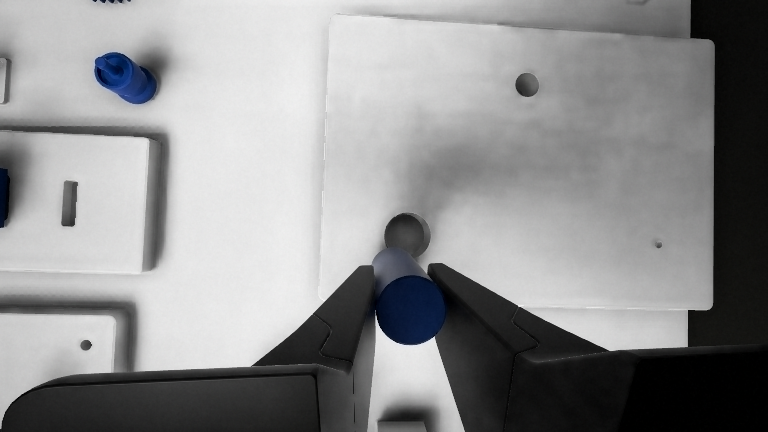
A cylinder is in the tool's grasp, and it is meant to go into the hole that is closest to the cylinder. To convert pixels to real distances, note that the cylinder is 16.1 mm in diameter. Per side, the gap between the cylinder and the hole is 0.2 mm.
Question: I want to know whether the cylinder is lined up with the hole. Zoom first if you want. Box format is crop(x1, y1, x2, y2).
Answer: crop(280, 190, 470, 380)
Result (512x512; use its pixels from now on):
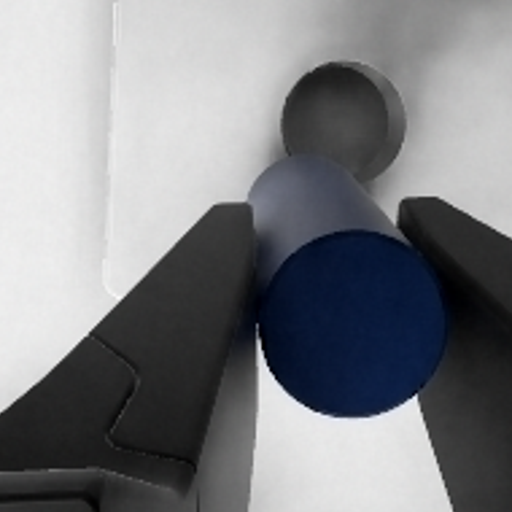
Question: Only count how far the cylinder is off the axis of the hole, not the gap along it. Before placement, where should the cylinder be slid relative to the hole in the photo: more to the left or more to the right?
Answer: It should be slid more to the right.
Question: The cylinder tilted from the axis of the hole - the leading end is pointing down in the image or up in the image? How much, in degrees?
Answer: 5 degrees up
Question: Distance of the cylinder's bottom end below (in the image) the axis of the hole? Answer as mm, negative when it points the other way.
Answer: 12.0
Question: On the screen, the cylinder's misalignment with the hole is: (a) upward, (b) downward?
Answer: (b) downward
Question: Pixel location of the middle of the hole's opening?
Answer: (344, 123)
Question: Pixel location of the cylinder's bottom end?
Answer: (305, 214)
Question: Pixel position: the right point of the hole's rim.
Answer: (406, 123)
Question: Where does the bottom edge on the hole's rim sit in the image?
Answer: (344, 185)
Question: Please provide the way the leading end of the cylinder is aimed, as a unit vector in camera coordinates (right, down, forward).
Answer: [-0.06, -0.05, 1.00]
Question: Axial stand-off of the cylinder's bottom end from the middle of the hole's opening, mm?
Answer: Can't tell exactly from nearly end-on: probably 0 to 7 mm. A side view would help.
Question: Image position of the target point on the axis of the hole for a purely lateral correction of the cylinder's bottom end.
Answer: (346, 123)
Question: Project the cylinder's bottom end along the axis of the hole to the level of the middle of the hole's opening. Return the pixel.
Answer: (303, 212)
